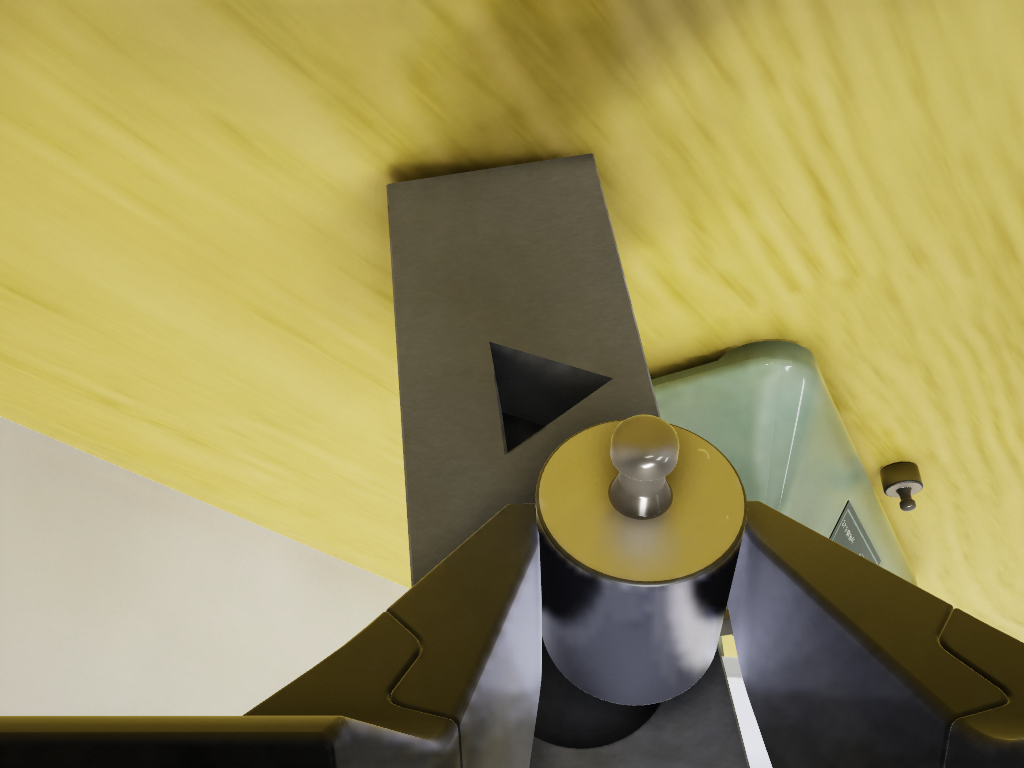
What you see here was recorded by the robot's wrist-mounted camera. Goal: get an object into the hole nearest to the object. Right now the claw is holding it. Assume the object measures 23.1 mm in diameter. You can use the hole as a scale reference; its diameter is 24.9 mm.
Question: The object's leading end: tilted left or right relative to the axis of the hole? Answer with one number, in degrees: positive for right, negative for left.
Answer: -1.3

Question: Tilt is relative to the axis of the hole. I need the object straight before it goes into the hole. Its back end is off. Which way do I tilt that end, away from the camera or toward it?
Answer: Toward the camera.

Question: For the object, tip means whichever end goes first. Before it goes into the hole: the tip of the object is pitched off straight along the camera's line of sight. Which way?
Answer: Toward the lens

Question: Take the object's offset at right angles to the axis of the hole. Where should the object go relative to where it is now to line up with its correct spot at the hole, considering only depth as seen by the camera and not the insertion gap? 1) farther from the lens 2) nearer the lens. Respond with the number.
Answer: 2

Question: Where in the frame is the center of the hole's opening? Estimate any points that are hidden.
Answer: (578, 648)

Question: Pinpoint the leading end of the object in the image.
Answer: (628, 621)

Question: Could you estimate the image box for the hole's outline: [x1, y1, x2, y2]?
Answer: [485, 560, 673, 748]

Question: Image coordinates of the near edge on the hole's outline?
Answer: (576, 748)

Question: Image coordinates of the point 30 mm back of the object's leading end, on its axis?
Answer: (642, 475)

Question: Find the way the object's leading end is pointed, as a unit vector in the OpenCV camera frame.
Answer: [0.04, 0.71, 0.70]

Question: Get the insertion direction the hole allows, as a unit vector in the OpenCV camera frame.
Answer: [0.08, 0.55, 0.83]

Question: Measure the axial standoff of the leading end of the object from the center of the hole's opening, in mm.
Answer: 2.5 mm

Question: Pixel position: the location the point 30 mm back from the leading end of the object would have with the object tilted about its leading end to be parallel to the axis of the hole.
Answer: (636, 528)

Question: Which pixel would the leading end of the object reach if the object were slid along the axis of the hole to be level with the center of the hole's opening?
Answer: (628, 628)
